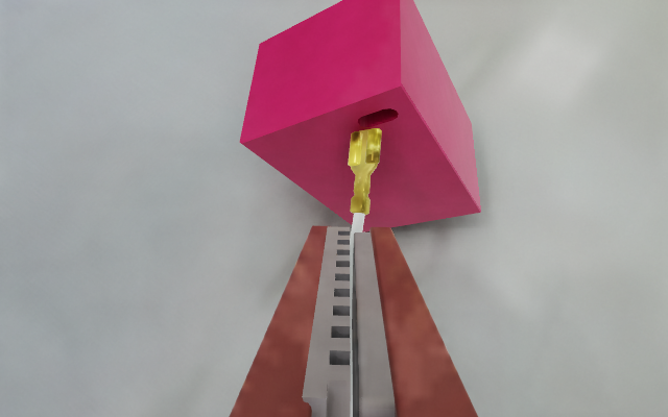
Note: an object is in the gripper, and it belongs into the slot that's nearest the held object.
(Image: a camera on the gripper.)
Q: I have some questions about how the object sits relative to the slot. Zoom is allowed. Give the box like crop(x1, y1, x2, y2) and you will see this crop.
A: crop(280, 80, 450, 250)
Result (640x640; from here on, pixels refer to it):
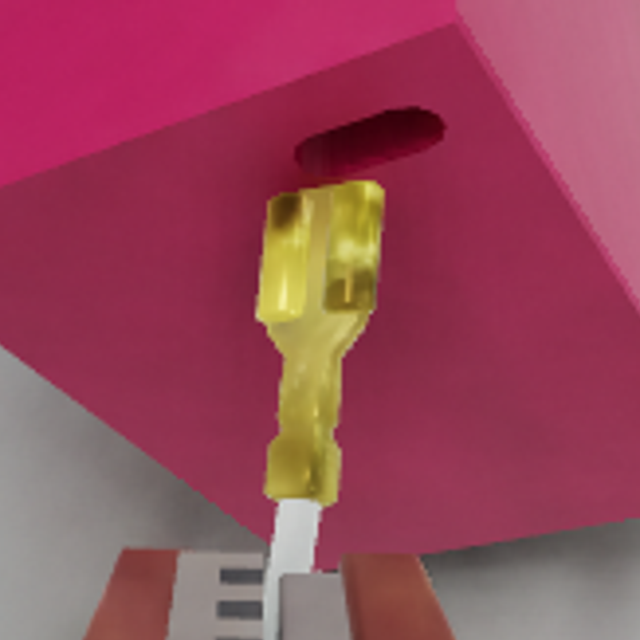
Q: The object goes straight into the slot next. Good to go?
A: No. Swing the object's back end 11.9° closer to the camera, pivoting on its leading end. Move the object 2 mm right and 3 mm closer to the camera. Then guide it straight in.
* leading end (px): (325, 185)
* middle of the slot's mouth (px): (368, 143)
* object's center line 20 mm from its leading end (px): (310, 531)
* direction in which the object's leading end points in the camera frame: [0.06, -0.97, 0.24]
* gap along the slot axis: 0 mm
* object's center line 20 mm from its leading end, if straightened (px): (314, 506)
